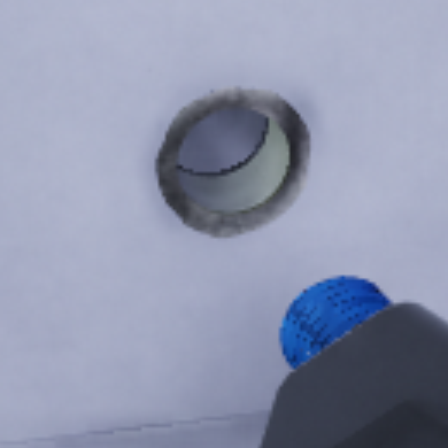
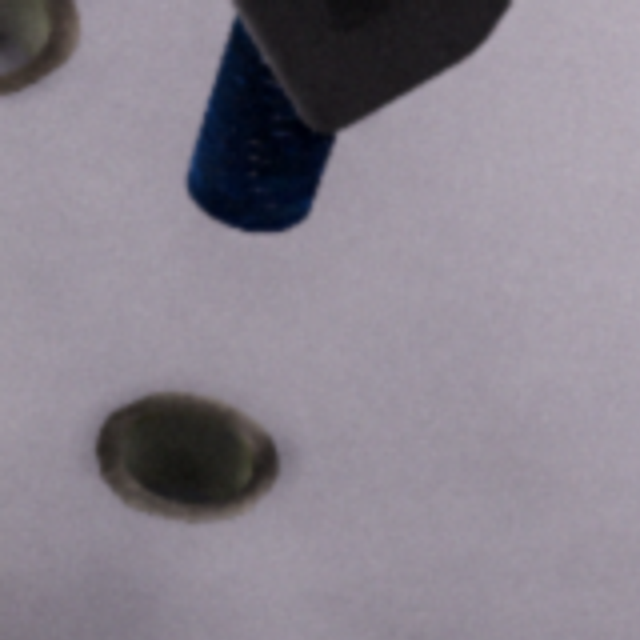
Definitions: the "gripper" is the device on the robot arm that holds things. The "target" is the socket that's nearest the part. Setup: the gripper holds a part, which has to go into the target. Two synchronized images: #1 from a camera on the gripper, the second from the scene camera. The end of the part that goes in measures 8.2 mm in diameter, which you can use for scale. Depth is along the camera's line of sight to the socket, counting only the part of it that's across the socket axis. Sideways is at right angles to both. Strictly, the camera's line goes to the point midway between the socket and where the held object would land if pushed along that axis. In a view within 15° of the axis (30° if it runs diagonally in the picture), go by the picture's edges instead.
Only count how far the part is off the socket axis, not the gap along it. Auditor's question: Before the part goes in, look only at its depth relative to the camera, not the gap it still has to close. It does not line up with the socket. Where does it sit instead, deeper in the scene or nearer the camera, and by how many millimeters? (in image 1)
Deeper in the scene, 2 mm

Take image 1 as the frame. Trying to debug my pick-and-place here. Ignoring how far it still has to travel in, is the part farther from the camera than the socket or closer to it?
Farther

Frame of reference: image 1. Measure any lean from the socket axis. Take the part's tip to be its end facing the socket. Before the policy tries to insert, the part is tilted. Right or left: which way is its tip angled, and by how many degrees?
Left, 5 degrees

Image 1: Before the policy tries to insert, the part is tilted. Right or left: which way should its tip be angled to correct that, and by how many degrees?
Right, 5 degrees
